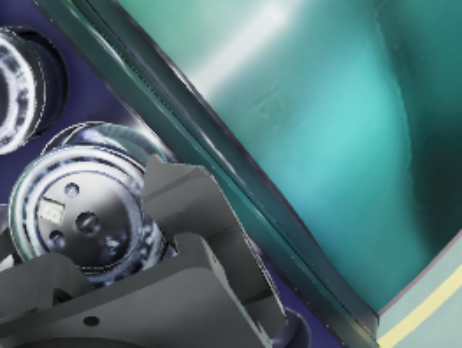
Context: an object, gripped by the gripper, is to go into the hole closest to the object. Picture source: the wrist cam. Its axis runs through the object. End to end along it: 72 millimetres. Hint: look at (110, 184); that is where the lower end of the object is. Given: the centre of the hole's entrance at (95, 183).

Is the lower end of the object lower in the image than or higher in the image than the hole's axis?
higher
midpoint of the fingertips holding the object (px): (87, 201)
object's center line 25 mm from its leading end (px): (103, 195)
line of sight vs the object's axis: 17 degrees
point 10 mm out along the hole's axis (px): (91, 187)
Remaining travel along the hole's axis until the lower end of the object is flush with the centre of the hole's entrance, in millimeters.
Hard to tell at this size: probably 1 to 29 mm. A closer look would settle it.
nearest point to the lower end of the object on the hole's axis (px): (92, 186)
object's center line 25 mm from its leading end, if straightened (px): (102, 196)
